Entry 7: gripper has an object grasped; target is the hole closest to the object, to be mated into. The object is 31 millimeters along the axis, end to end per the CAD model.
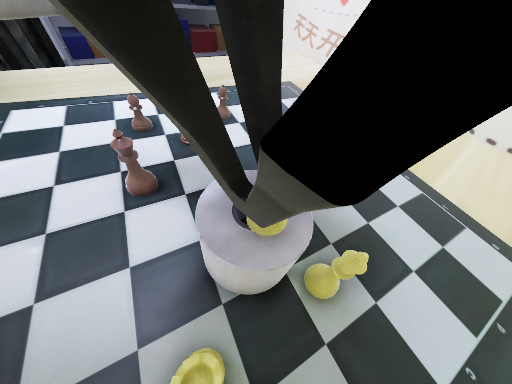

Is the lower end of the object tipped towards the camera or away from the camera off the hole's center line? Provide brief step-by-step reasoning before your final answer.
If it were straight, the object would be seen about 33° from end-on
It's seen about 28° from end-on
Its tail end leans 33 - 28 = 5° towards the camera, so its lower end points away from the camera
So: Away

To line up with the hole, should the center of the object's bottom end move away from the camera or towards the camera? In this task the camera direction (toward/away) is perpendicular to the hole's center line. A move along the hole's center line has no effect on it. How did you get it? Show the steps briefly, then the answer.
Lower end at (266, 218), hole at (256, 210)
Gap along the axis ≈ 1.5 mm
Pushed straight in, it lands at (266, 220)
Its miss has a component of 7.4 px towards the camera
Scale that way ≈ 1.93 px/mm
Offset = 7.4 / 1.93 = 3.8 mm
So: Away
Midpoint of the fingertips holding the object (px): (265, 202)
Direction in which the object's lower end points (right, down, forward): [-0.03, 0.59, 0.81]
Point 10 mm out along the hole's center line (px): (259, 196)
